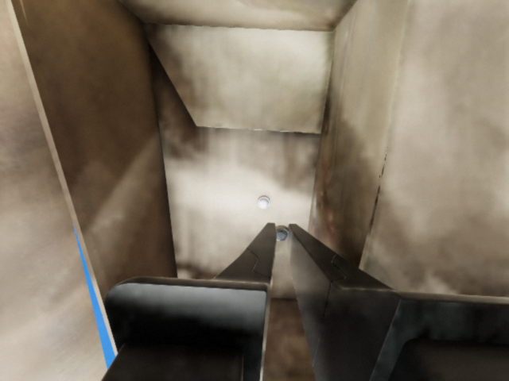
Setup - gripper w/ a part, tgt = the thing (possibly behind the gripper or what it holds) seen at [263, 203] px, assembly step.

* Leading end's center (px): [280, 231]
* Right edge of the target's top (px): [270, 202]
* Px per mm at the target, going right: 1.5
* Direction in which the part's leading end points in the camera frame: [0.04, -0.42, 0.91]
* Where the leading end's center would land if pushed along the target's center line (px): [276, 209]
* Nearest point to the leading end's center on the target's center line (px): [265, 223]
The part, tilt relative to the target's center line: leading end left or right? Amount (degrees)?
Unclear from this view: somewhere between 23.0 degrees left and 19.0 degrees right. A closer look or another angle would help.
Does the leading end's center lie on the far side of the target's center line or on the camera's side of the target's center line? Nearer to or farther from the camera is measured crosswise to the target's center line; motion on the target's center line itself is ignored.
Far side
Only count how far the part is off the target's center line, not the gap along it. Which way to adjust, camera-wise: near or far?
Near.
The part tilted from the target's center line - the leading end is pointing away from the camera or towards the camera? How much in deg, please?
Unclear from this view: somewhere between 45.0 degrees towards and 1.0 degrees away. I'd look again from closer, or from another side.
